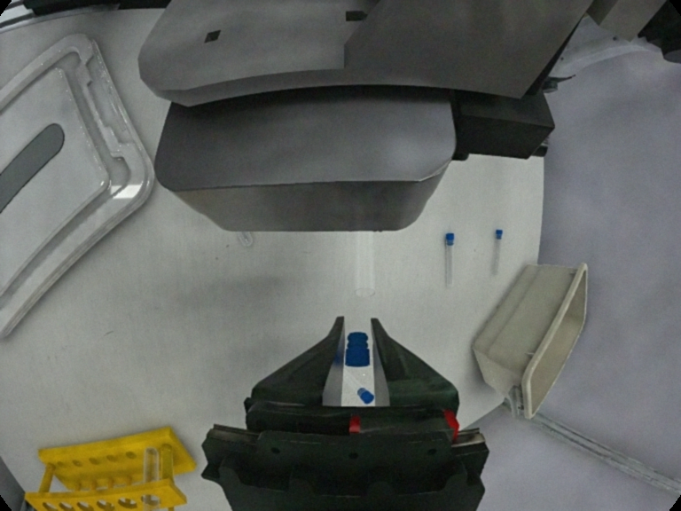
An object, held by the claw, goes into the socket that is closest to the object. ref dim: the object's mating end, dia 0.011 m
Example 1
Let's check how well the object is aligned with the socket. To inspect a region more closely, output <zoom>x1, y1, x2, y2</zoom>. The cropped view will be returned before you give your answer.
<zoom>300, 270, 420, 390</zoom>
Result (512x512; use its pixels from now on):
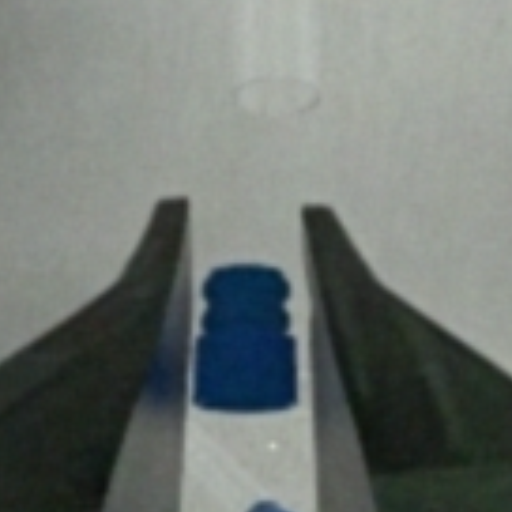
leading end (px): (246, 274)
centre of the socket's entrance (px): (276, 98)
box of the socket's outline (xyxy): [235, 80, 318, 114]
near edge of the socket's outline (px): (277, 79)
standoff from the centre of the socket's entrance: 26.4 mm
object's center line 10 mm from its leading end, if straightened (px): (244, 351)
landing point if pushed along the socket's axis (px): (248, 83)
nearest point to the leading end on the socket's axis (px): (276, 284)
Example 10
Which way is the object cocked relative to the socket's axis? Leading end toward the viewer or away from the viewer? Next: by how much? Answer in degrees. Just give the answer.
2 degrees toward
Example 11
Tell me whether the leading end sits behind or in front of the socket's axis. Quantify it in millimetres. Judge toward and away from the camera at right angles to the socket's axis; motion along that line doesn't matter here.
4.6 mm in front
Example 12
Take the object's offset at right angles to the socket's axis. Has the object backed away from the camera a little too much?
No
